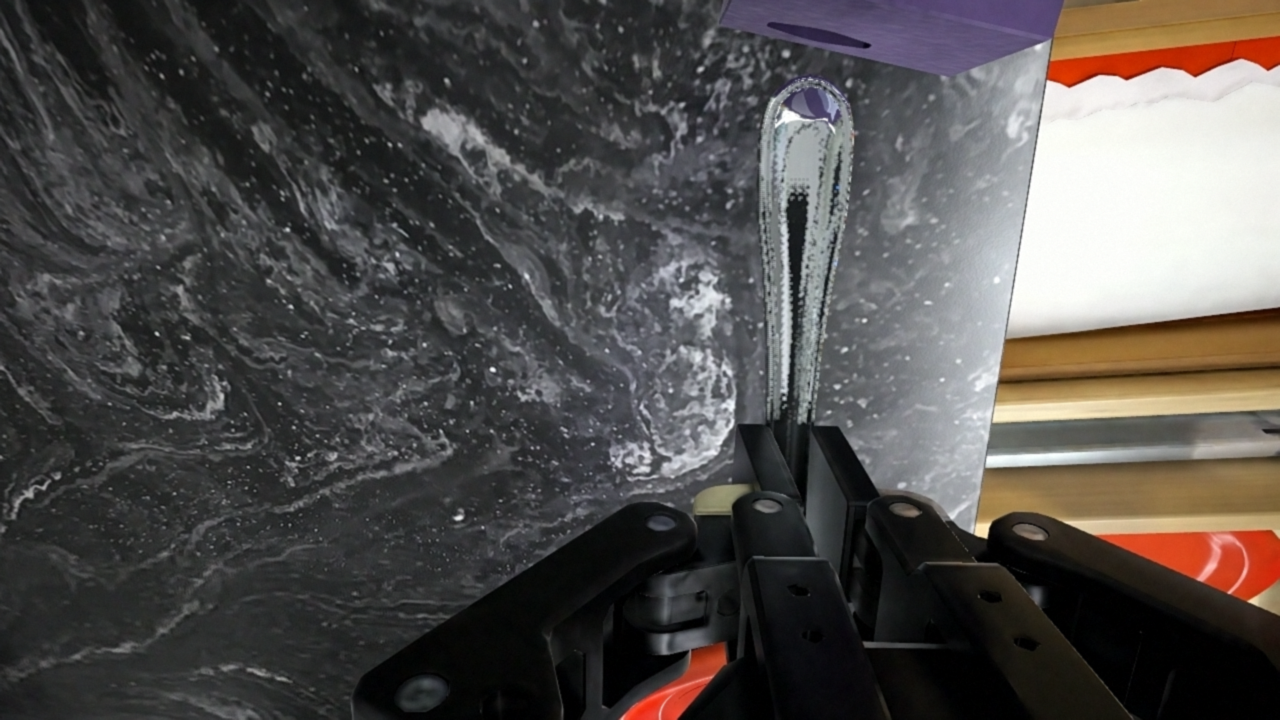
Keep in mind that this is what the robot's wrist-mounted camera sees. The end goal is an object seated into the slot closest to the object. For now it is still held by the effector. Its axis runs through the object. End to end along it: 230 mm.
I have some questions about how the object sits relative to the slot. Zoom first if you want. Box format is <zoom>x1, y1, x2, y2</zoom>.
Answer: <zoom>550, 0, 1020, 470</zoom>
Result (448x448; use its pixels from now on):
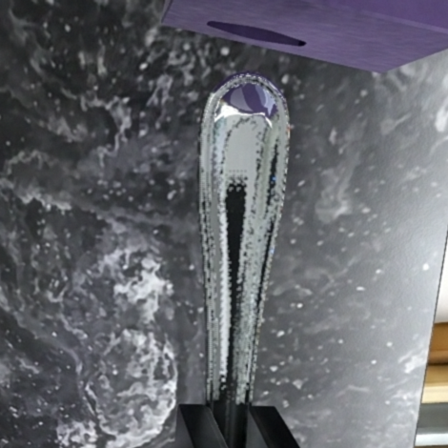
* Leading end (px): (246, 72)
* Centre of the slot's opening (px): (256, 33)
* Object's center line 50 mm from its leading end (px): (235, 298)
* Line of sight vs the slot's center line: 77.1°
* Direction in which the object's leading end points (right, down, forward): [0.02, -0.99, -0.13]
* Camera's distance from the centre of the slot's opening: 17.4 cm
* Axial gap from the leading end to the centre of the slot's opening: 8.4 mm
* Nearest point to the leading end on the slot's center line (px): (246, 73)
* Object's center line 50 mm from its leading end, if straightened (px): (193, 292)
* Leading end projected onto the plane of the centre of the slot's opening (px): (256, 32)

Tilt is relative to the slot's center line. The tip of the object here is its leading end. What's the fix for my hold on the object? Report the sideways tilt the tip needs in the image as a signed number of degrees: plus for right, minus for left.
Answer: 11.2°

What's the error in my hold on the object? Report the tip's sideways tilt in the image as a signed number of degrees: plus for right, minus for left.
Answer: -11.2°

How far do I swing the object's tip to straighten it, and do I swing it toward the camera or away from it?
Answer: 3.5°, toward the camera

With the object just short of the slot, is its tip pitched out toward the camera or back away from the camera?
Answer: Back away from the camera
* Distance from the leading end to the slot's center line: 1.6 mm
